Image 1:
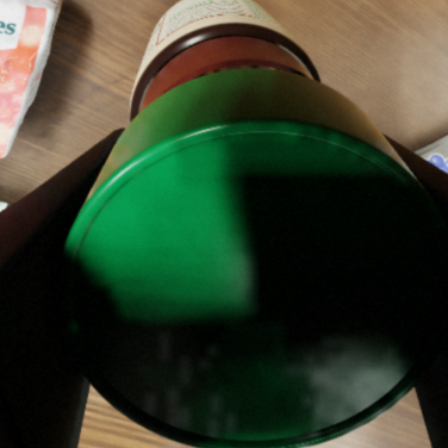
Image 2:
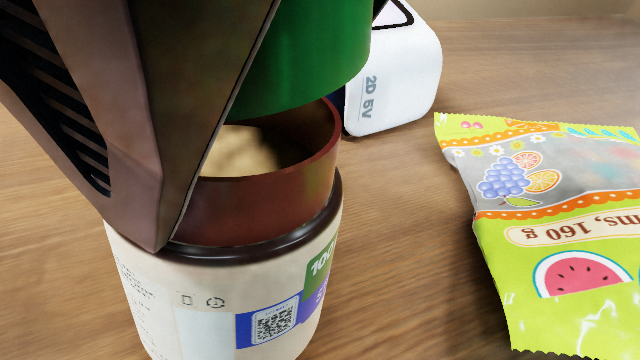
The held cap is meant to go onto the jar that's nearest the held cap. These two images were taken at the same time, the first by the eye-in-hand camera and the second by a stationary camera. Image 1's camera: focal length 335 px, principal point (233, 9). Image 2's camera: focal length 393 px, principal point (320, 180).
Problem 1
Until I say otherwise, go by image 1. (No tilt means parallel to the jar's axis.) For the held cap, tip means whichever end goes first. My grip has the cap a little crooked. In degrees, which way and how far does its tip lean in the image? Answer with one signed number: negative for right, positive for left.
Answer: -6°

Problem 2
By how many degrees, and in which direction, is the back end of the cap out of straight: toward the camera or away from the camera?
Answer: 5°, toward the camera

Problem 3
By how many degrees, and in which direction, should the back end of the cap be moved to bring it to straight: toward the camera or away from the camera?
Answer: 5°, away from the camera

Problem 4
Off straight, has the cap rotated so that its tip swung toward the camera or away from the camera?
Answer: Away from the camera
